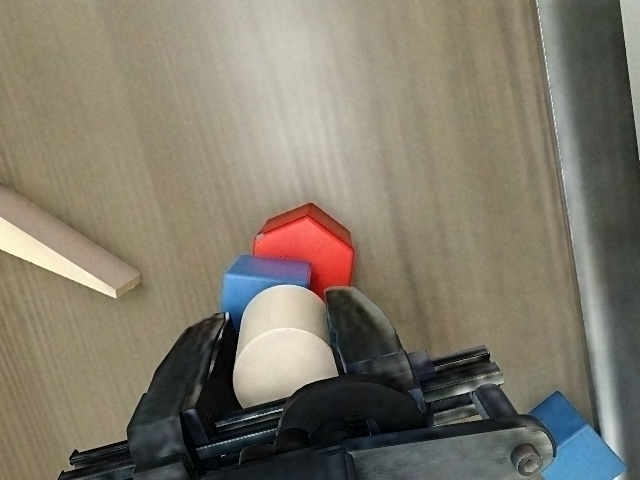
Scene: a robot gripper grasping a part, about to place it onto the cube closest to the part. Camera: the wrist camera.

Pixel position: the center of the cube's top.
(261, 321)
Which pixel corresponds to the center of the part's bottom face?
(285, 326)
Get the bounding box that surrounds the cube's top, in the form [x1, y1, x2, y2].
[214, 271, 309, 370]
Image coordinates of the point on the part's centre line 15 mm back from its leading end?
(285, 351)
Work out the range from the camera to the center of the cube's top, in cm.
16.3 cm
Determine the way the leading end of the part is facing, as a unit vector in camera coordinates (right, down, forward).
[-0.06, -0.31, 0.95]
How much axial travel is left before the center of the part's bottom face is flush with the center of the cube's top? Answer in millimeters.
3.3 mm
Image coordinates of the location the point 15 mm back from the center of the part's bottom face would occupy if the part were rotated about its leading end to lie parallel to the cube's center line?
(281, 345)
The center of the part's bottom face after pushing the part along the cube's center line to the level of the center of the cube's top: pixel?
(286, 323)
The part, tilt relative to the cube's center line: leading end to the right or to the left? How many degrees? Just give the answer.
6.7° left
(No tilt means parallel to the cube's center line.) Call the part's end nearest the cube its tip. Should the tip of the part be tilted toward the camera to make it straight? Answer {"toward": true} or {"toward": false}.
{"toward": false}
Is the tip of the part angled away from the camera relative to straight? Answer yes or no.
no
